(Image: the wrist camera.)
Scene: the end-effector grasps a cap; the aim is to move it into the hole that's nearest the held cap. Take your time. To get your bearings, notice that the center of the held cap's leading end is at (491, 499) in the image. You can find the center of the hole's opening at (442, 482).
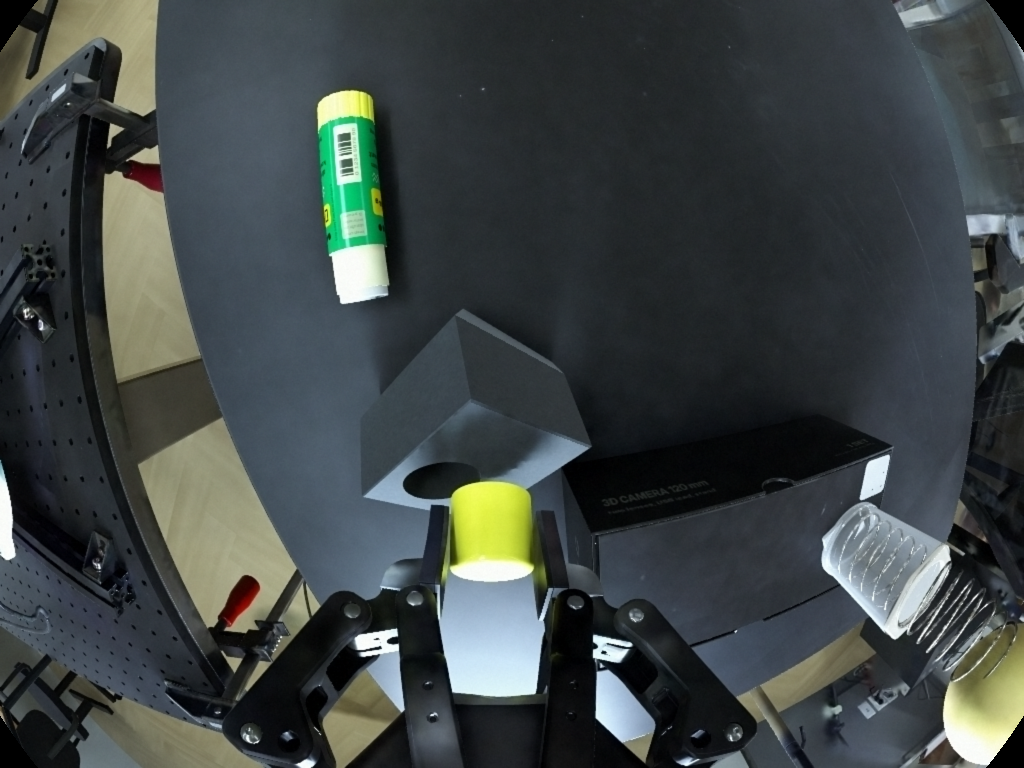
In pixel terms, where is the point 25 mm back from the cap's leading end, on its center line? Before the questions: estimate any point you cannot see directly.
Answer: (491, 560)
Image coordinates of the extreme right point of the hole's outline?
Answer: (480, 475)
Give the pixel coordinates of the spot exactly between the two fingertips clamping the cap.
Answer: (491, 526)
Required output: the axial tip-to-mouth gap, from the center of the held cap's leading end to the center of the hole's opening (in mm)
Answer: 12 mm
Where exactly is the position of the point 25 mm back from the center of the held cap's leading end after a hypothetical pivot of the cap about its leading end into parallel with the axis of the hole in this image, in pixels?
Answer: (504, 559)
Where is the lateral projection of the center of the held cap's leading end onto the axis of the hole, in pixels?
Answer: (446, 509)
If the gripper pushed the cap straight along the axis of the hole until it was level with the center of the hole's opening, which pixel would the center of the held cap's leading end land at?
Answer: (485, 472)
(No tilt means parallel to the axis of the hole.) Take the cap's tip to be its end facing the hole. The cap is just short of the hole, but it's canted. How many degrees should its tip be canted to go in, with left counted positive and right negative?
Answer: +10.4°
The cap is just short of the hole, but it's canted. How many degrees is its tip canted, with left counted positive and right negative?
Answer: -10.4°
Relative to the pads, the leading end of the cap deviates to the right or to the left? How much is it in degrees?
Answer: left, 1.7°
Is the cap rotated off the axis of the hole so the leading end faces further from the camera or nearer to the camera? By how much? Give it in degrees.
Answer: further, 1.0°
